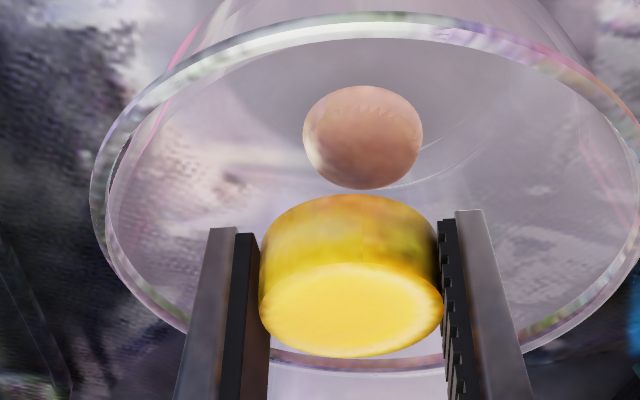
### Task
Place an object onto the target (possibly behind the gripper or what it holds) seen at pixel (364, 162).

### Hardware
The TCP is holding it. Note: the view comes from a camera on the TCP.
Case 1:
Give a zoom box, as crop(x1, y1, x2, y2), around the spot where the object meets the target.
crop(220, 60, 480, 320)
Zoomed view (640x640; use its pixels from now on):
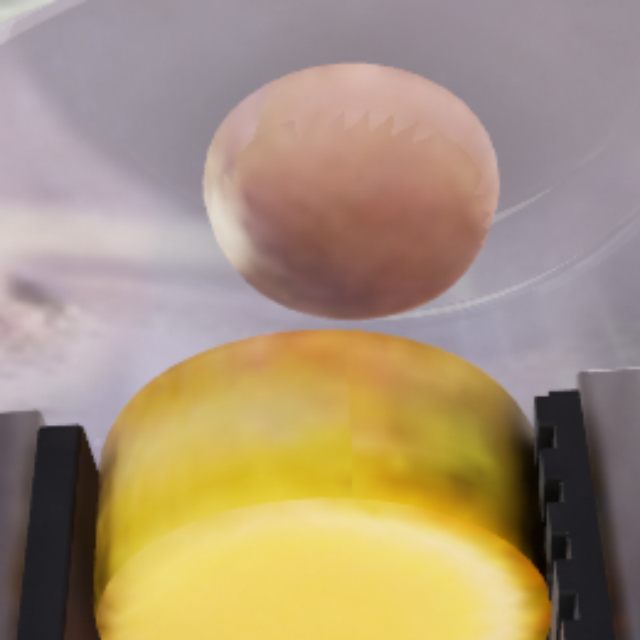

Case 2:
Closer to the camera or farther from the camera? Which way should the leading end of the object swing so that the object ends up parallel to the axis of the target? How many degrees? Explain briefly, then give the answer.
If it were straight, the object would be seen about 54° from end-on
It's seen about 53° from end-on
Its tail end leans 54 - 53 = 1° closer to the camera, so its leading end points farther from the camera
Answer: Closer, 1 deg

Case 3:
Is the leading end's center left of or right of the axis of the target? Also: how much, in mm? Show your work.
Leading end at [318, 463], target at [355, 253]
Gap along the axis ≈ 19.2 mm
Pushed straight on, it lands at [318, 271]
Its miss has a component of 36.6 px left
Scale that way ≈ 12.43 px/mm
Offset = 36.6 / 12.43 = 2.9 mm
Answer: Left, 2.9 mm

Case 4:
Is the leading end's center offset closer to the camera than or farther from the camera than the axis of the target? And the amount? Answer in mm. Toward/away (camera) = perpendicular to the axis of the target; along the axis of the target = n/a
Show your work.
Leading end at [318, 463], target at [355, 253]
Gap along the axis ≈ 19.2 mm
Pushed straight on, it lands at [318, 271]
Its miss has a component of 18.1 px farther from the camera
Scale that way ≈ 8.49 px/mm
Offset = 18.1 / 8.49 = 2.1 mm
Answer: Farther, 2.1 mm

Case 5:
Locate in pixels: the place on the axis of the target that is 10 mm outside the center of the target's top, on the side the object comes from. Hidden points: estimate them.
[356, 348]

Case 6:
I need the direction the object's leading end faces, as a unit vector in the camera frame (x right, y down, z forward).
[0.03, -0.76, 0.65]

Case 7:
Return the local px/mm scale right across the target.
12.5

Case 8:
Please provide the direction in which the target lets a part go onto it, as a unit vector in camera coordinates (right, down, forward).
[0.03, -0.76, 0.65]

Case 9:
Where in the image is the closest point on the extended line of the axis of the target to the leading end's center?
[358, 445]

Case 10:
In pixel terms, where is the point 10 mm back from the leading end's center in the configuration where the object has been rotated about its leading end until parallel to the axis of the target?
[318, 578]
